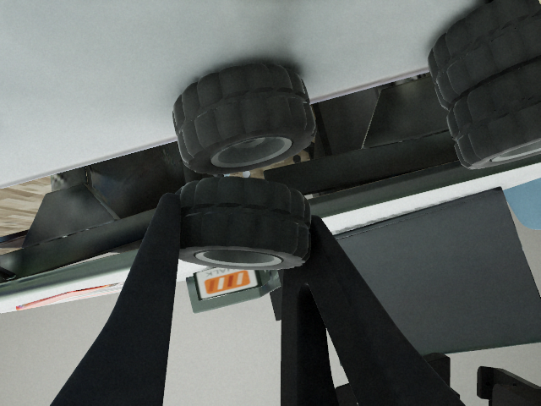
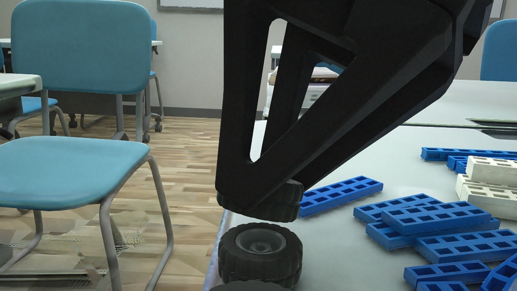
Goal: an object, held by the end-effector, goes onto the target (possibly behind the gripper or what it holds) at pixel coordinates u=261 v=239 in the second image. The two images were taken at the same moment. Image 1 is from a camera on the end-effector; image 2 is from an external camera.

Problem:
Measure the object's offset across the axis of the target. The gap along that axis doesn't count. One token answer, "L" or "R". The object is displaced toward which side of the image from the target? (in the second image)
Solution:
L
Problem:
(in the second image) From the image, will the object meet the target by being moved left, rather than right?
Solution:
No
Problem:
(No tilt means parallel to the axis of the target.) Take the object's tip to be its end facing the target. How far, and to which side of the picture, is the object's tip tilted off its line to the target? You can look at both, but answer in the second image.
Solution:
10° to the left
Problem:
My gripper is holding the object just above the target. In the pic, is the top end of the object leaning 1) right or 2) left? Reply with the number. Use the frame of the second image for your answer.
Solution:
1
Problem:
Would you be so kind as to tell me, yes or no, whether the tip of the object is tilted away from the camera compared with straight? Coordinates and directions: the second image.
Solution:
No
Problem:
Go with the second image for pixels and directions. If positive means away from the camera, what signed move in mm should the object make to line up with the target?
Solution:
-4.5 mm
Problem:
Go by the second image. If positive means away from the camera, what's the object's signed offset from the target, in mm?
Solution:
+4.5 mm
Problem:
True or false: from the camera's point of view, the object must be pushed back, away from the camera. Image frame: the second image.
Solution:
False
